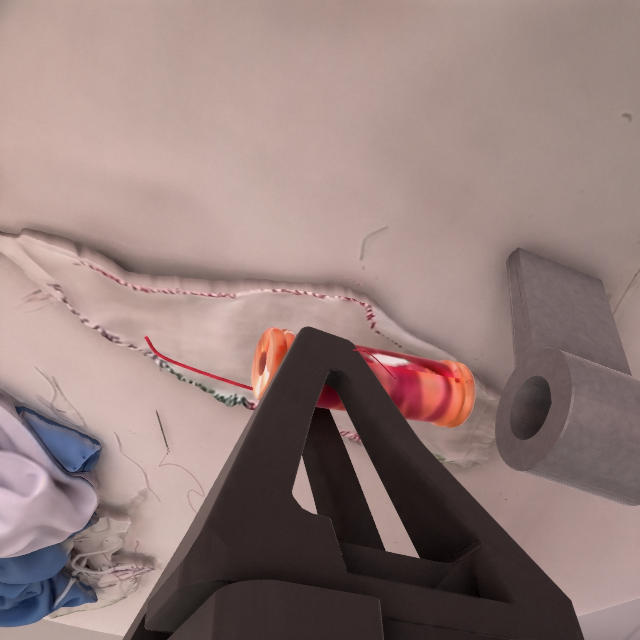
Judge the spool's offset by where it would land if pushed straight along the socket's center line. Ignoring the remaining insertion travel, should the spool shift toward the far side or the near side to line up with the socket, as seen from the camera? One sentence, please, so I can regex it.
It should shift toward the far side.
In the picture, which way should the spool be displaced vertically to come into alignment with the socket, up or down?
Up
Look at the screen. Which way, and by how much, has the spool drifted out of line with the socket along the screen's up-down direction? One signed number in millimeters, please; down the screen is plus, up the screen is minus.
+3.6 mm
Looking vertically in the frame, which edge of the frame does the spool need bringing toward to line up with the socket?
The top edge
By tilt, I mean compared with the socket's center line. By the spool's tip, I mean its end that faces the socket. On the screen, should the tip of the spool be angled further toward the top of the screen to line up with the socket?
No
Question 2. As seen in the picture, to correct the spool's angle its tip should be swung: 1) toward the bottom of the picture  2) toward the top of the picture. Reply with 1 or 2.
1
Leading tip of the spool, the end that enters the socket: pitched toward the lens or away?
Away
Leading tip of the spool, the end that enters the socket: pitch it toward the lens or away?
Toward the lens
